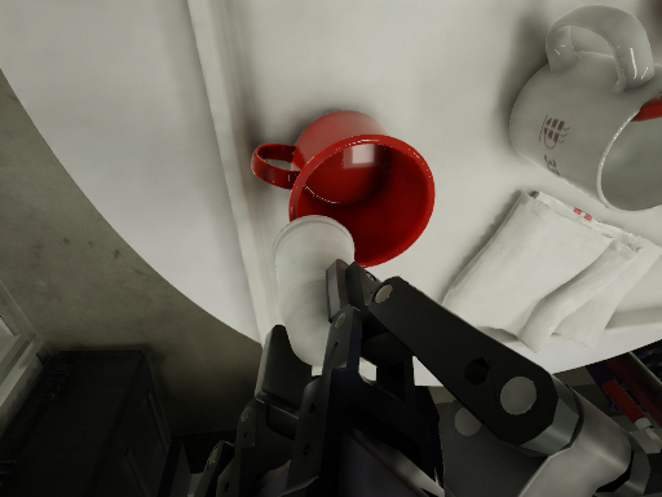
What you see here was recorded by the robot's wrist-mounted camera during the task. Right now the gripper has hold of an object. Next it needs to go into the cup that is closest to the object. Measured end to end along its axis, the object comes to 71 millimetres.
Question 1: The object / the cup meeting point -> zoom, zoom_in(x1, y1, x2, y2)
zoom_in(50, 20, 460, 430)
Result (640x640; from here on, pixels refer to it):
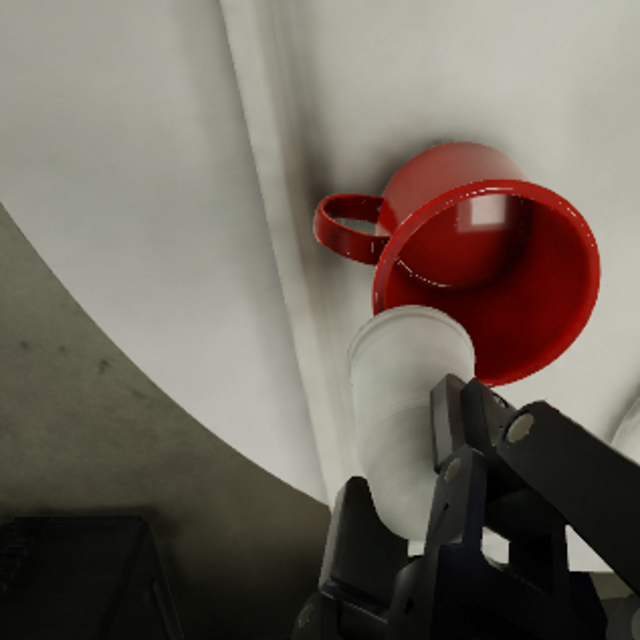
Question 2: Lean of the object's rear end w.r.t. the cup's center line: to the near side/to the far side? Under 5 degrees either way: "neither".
neither
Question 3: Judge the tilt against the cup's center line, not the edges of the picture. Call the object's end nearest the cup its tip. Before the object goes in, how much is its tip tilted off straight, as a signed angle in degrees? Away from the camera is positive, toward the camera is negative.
+3°
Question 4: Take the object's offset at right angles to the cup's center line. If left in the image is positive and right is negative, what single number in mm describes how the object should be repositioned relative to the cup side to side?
-35 mm
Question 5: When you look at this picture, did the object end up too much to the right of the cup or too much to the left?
left
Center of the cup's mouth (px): (490, 298)
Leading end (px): (410, 361)
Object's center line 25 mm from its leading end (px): (416, 403)
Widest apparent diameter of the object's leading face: 127 px
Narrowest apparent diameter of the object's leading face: 107 px
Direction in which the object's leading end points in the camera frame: [-0.12, -0.52, 0.84]
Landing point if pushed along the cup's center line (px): (405, 323)
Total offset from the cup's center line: 35 mm
